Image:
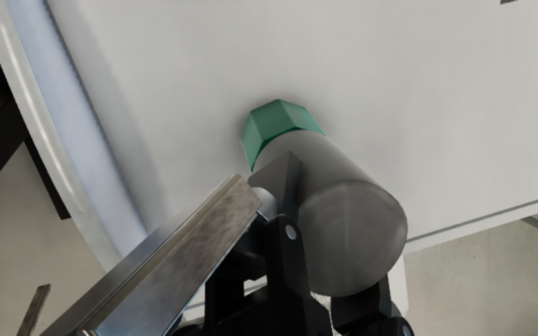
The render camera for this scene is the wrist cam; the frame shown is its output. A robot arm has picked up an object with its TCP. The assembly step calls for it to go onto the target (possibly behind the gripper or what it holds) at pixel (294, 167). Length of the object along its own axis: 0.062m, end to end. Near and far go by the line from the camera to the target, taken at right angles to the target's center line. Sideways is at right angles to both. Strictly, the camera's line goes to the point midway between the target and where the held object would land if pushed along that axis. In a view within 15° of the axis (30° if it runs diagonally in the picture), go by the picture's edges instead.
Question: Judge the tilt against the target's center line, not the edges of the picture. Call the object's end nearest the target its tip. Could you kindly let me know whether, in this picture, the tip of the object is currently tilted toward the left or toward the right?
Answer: The tip is tilted toward the left.
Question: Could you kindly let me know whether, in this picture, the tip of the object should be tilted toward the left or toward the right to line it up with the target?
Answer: The tip should be tilted toward the right.
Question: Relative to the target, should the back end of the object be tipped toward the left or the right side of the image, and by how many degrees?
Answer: Toward the left side, 3 degrees
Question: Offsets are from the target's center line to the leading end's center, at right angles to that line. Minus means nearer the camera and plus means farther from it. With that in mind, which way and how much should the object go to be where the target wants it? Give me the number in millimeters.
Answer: -3 mm
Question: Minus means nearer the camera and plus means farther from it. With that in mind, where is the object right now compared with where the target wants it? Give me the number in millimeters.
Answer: +3 mm
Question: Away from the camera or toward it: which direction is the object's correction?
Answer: Toward the camera.
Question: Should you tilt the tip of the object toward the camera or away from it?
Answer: toward
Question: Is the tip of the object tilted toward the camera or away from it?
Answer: away
